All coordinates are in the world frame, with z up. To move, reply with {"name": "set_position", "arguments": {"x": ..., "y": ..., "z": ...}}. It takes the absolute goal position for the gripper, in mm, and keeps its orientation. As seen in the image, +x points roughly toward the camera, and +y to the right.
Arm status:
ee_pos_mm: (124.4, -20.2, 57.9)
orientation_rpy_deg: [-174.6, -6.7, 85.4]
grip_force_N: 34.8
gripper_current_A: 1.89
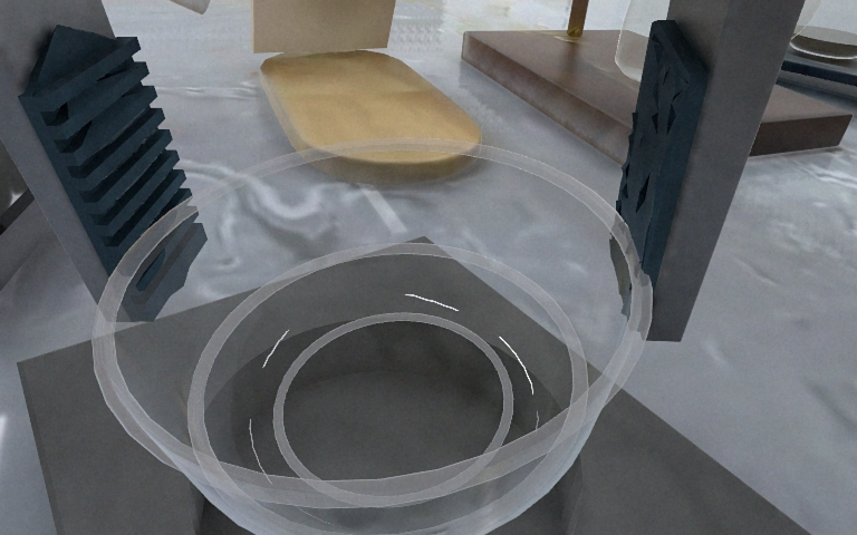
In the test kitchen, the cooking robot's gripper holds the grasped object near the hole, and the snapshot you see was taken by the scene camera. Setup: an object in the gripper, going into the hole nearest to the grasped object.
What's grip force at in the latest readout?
34.8 N
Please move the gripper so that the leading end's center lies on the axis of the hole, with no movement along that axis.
{"name": "set_position", "arguments": {"x": 125.7, "y": -20.5, "z": 57.9}}
